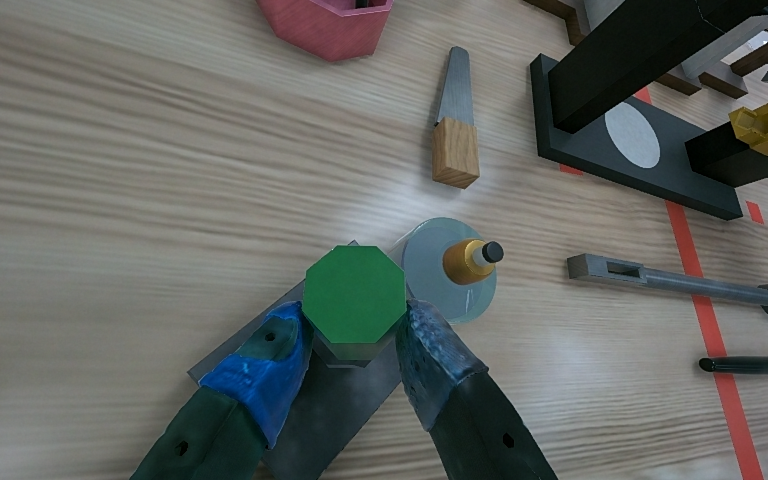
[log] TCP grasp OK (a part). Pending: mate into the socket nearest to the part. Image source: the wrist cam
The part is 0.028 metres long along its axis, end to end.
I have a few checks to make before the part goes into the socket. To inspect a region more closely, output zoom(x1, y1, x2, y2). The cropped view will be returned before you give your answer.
zoom(240, 210, 450, 420)
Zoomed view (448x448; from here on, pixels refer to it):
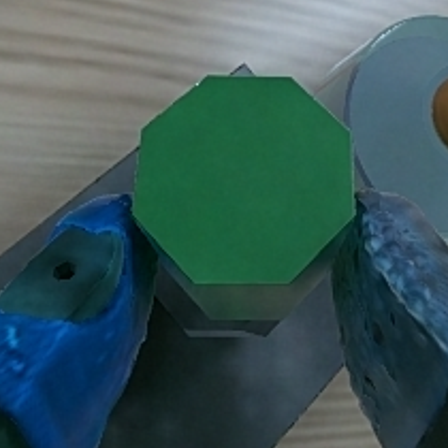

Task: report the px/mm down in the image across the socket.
6.5

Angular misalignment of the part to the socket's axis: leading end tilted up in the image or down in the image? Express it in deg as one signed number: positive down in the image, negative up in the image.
10

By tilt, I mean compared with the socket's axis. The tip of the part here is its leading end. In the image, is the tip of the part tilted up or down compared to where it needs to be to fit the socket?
down

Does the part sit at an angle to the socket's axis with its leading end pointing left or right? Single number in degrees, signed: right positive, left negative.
17

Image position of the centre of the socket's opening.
(234, 238)

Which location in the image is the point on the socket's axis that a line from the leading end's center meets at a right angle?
(250, 235)

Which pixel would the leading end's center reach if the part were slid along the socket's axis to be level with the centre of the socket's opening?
(234, 237)

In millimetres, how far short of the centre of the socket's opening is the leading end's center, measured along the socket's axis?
Hard to tell when looking along the axis: roughly 2 to 14 mm. A look from the side would settle it.

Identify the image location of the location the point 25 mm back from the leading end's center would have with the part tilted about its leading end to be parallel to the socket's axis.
(310, 220)

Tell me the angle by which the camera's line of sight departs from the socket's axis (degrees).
15°

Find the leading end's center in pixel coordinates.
(250, 233)

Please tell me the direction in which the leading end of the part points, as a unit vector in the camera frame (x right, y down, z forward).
[-0.06, 0.47, 0.88]

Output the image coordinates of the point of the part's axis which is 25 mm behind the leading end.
(246, 180)
